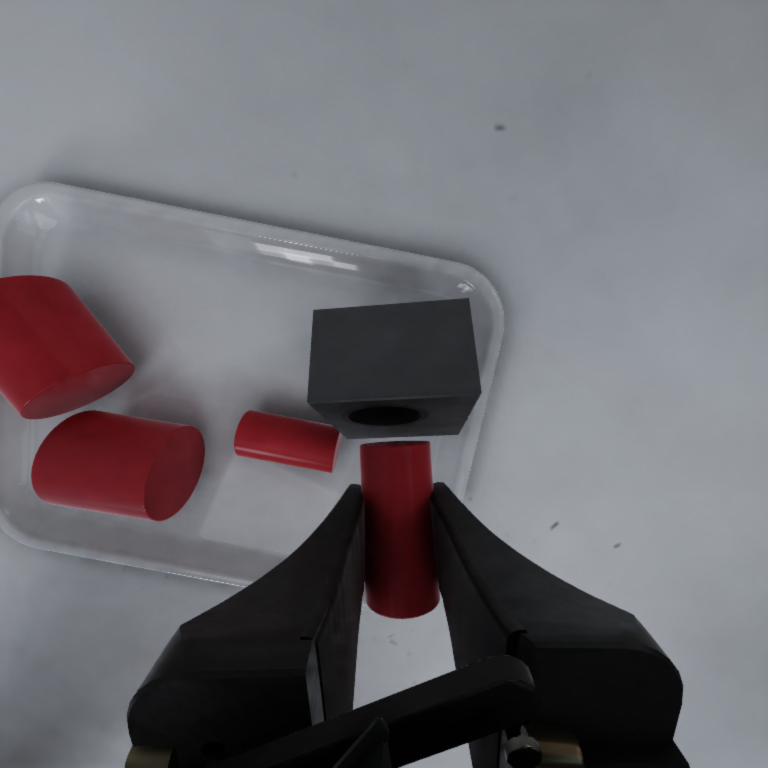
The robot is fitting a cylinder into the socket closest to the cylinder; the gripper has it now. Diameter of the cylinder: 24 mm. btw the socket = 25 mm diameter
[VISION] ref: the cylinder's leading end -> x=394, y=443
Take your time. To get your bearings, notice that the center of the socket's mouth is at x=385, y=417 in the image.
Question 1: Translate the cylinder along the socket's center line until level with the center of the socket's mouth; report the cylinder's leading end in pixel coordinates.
x=394, y=418

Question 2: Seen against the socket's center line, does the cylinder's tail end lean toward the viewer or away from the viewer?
Away

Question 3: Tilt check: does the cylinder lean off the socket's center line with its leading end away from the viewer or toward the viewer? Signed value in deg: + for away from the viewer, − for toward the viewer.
-14

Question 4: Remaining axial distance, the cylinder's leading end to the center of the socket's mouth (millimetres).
8.4 mm

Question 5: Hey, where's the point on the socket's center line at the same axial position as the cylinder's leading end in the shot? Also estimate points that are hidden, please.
x=385, y=441

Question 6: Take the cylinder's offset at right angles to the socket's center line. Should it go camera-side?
Yes.

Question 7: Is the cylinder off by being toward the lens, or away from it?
Away from the lens, 2.8 mm.

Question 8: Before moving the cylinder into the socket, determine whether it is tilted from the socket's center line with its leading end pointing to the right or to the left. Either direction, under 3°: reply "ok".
ok

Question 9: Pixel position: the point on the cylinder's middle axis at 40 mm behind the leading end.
x=401, y=567

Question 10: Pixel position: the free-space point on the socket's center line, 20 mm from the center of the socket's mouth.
x=386, y=477
